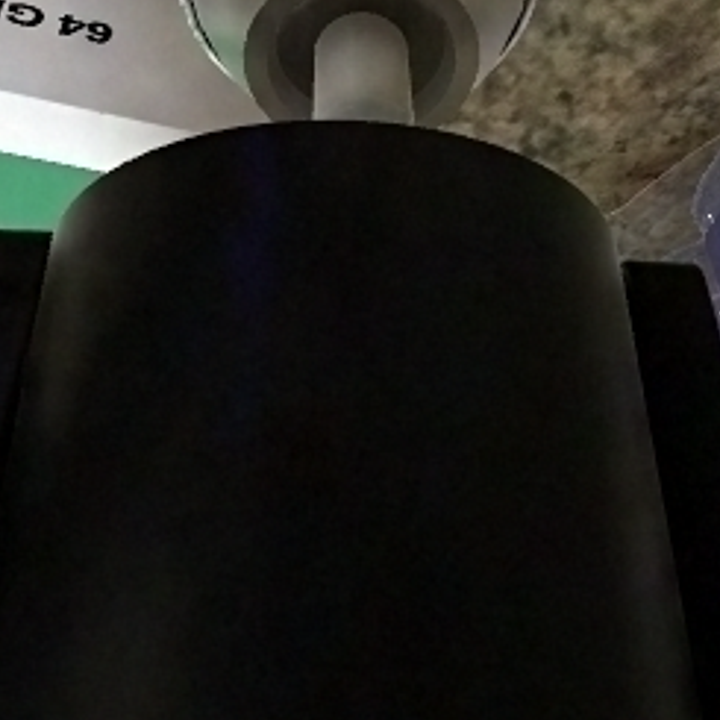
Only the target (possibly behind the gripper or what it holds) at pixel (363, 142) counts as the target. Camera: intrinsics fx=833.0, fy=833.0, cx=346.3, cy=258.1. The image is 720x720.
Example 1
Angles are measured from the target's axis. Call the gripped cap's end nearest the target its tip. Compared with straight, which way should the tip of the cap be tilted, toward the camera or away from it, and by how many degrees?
Away from the camera, 10°

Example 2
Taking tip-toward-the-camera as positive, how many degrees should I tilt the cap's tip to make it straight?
-10 degrees

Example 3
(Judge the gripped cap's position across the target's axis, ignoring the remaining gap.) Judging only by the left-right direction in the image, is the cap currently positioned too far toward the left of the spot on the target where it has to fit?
Yes

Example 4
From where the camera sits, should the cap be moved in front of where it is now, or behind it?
behind

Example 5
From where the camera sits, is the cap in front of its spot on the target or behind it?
in front

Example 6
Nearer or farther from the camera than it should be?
nearer
